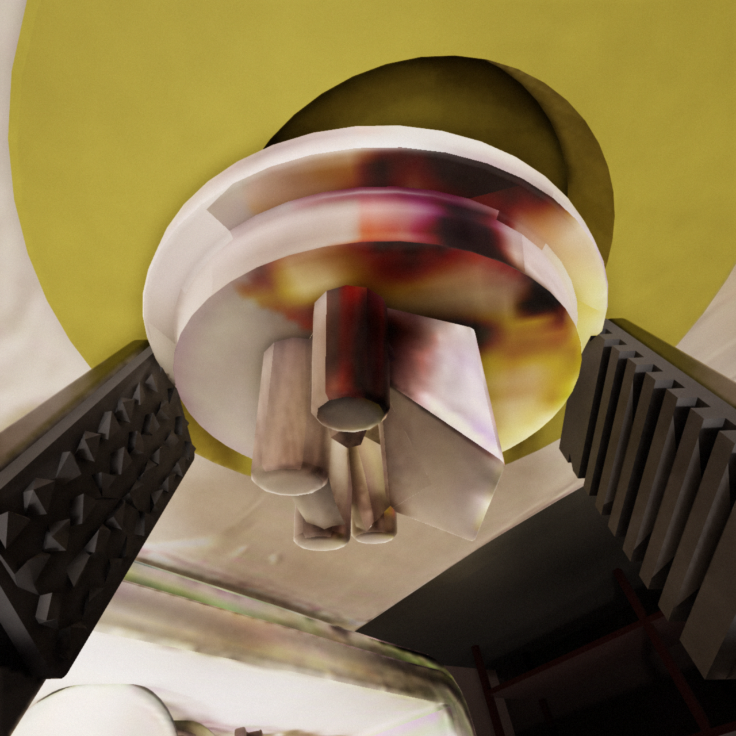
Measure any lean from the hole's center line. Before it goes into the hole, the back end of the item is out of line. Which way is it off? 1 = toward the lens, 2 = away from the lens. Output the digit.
2
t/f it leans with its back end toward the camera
false
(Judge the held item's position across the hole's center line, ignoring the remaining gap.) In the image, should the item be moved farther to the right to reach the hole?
Yes
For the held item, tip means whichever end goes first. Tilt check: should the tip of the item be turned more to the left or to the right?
left
